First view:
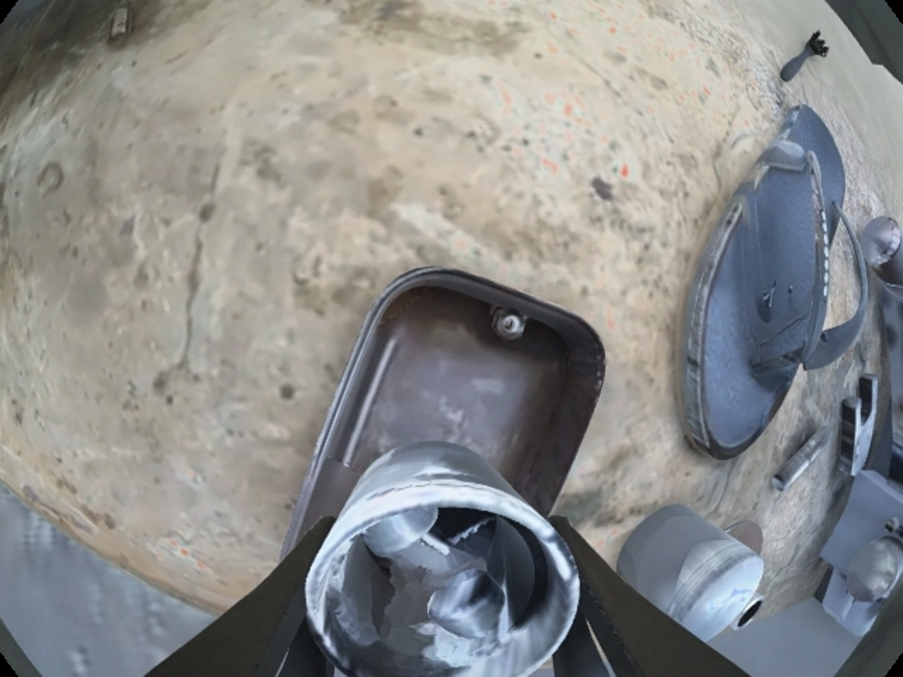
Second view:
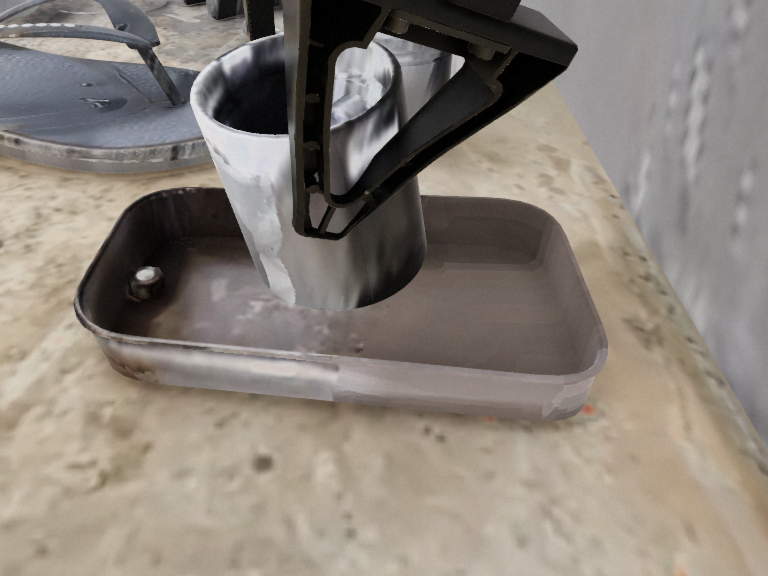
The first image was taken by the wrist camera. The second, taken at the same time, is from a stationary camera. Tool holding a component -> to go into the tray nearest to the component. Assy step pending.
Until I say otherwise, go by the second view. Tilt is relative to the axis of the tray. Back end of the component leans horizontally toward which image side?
Left
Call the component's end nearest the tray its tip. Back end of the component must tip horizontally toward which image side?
Right
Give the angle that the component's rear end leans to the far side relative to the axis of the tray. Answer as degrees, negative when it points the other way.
-9.0
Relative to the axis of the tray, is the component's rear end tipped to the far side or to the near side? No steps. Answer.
Near side
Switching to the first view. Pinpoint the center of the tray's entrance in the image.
x=426, y=508
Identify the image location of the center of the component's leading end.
x=427, y=517
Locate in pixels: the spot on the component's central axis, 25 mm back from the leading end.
x=424, y=549
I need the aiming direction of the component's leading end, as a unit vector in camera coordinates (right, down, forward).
[-0.02, 0.08, 1.00]
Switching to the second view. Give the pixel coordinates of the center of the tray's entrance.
x=341, y=265
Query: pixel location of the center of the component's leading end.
x=340, y=249
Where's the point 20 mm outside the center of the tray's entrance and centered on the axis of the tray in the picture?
x=341, y=216
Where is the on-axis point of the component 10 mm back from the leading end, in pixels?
x=336, y=228
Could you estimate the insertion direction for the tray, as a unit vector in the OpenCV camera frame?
[-0.04, 0.77, 0.63]
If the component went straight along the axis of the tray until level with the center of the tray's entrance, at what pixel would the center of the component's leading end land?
x=340, y=265
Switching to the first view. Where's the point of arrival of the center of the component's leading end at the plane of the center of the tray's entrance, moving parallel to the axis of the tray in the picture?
x=426, y=508
